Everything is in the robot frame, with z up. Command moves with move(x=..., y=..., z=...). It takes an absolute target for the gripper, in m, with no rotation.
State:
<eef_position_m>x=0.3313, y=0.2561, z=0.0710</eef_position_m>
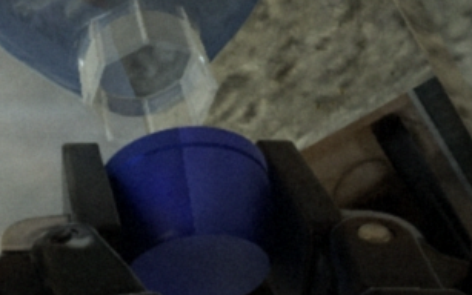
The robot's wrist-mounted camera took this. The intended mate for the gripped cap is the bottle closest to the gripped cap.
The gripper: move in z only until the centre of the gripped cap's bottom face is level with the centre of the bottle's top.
move(x=0.3313, y=0.2561, z=0.0583)
